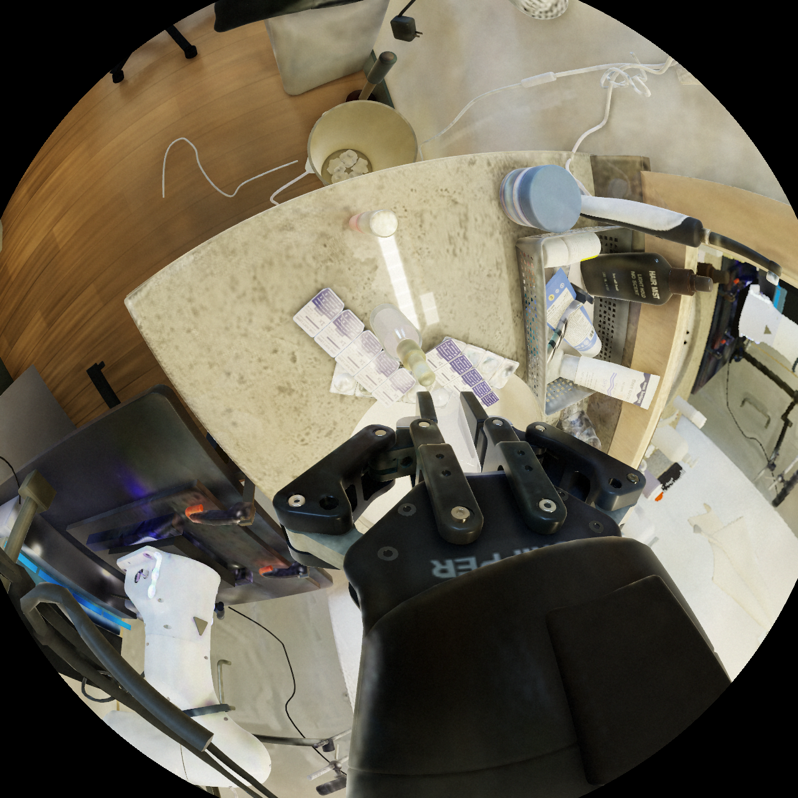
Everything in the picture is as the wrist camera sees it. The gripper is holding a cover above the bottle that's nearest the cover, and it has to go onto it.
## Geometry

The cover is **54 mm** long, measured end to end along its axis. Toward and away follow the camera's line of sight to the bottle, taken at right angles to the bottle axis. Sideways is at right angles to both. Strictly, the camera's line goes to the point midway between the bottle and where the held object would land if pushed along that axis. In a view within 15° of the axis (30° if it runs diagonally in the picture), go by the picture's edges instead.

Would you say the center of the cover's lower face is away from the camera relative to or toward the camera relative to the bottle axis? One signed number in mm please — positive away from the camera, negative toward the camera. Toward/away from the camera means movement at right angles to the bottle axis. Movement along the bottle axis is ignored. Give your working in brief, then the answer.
Leading end at [441, 402], bottle at [427, 379]
Gap along the axis ≈ 29.9 mm
Pushed straight on, it lands at [425, 377]
Its miss has a component of 3.3 px toward the camera
Scale that way ≈ 1.22 px/mm
Offset = 3.3 / 1.22 = 2.7 mm
=> -2.7
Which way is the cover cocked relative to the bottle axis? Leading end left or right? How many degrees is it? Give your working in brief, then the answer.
Leading end at [441, 402]
30 mm back along its center line: [451, 438]
If it were straight, that would be at [463, 435]
The difference has a component of 12.0 px left
At about 1.98 px/mm, that's 12.0 / 1.98 = 6.1 mm
Its back end leans asin(6.1 / 30) = 12° that way, so its leading end points right
=> Right, 12°
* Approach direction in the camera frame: [-0.26, -0.54, 0.80]
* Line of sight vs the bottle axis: 36°
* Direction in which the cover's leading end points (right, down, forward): [-0.05, -0.60, 0.80]
